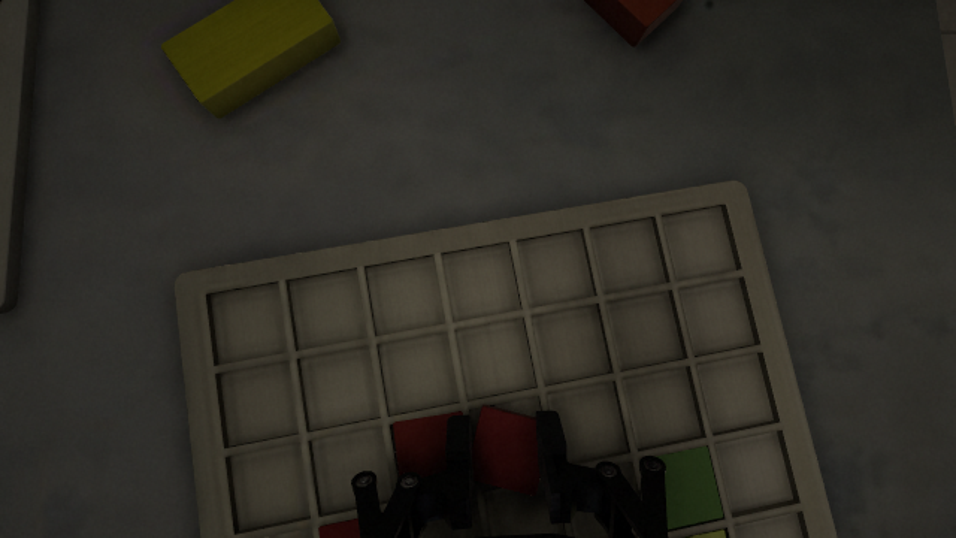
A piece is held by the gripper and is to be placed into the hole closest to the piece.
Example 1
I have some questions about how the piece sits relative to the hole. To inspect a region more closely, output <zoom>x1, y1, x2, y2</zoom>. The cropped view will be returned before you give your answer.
<zoom>390, 338, 590, 538</zoom>
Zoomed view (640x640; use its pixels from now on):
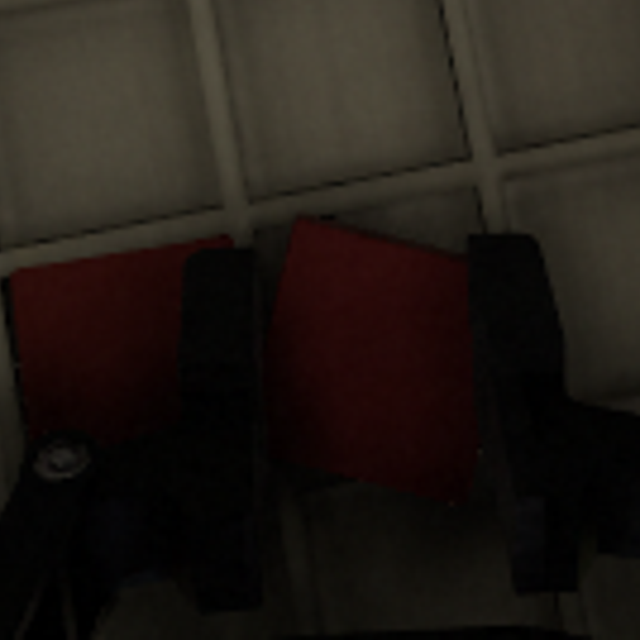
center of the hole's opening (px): [387, 323]

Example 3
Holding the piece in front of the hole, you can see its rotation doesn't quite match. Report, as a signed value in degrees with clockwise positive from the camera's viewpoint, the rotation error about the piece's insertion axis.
+25 degrees

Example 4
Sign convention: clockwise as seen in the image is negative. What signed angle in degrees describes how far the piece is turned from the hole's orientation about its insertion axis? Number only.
-25

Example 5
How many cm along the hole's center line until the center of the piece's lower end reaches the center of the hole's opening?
Hard to tell when looking along the axis: about 0 to 1.3 cm. A side view would help.
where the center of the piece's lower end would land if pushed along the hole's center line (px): [375, 344]

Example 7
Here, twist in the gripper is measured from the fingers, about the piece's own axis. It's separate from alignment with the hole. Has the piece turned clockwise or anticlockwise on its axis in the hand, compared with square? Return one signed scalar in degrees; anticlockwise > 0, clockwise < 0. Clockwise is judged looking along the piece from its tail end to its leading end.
-17
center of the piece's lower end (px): [378, 351]
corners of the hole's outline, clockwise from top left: [251, 228], [478, 183], [524, 420], [293, 468]
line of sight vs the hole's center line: 14°
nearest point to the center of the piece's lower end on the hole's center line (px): [390, 330]

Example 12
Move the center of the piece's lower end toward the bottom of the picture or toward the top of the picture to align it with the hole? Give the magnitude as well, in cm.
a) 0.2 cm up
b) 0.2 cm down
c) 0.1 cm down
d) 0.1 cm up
a

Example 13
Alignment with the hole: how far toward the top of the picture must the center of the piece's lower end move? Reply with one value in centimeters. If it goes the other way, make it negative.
0.2
